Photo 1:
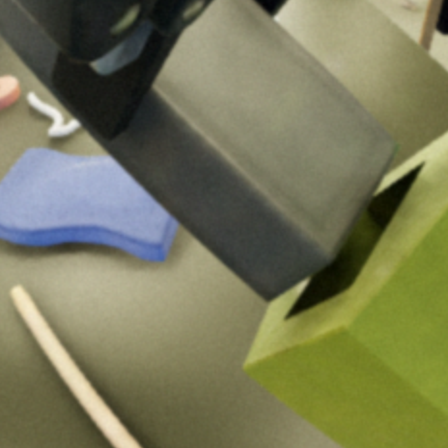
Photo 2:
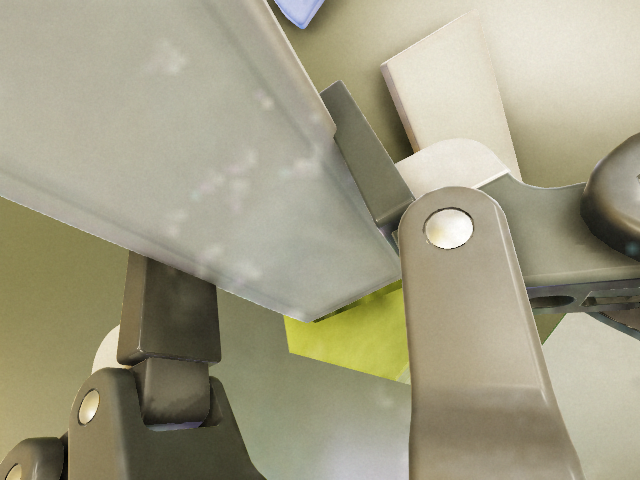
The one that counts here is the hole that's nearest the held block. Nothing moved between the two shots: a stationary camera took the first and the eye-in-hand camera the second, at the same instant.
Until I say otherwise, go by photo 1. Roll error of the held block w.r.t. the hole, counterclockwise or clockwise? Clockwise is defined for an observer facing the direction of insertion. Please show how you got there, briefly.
Across its leading end, its midline runs from (310, 244) to (375, 197)
Matched to the hole, that would run from (311, 243) to (374, 199)
So it's rolled about 3° counterclockwise
Answer: Counterclockwise

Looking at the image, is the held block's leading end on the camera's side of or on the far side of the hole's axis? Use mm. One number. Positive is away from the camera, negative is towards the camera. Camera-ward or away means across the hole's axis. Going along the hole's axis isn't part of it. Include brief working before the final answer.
Photo 1: leading end at (340, 222), hole at (357, 237)
Photo 2: leading end at (348, 269), hole at (357, 268)
Let g be the gap along the axis, d the offset away from photo 1's camera, and s the offset downward in photo 1
s ≈ 0.4 mm
In photo 1 it looks 5.8 mm out along the axis: 0.98 g + 0.22 d = 5.8
In photo 2 it looks -3.1 mm across the axis (right is positive): 0.9 d - 0.43 s = -3.1
Solving: g = 6.6 mm, d = -3.3 mm
Answer: -3.3

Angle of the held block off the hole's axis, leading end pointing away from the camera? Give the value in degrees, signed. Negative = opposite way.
1

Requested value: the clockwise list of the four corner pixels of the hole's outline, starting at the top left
(361, 204), (428, 158), (351, 287), (280, 323)

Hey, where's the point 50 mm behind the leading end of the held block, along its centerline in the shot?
(202, 89)

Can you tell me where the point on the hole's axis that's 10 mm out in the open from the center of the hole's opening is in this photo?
(331, 211)

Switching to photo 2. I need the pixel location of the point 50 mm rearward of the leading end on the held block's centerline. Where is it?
(283, 210)

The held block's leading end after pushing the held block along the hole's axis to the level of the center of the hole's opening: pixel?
(353, 275)

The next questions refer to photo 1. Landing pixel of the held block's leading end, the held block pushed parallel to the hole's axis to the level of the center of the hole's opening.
(358, 240)

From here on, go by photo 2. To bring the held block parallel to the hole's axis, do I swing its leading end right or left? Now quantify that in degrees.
Left, 1°

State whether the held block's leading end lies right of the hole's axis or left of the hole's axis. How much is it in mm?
Left, 1.9 mm

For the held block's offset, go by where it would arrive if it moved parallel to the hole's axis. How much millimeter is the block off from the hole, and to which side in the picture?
1.9 mm to the left
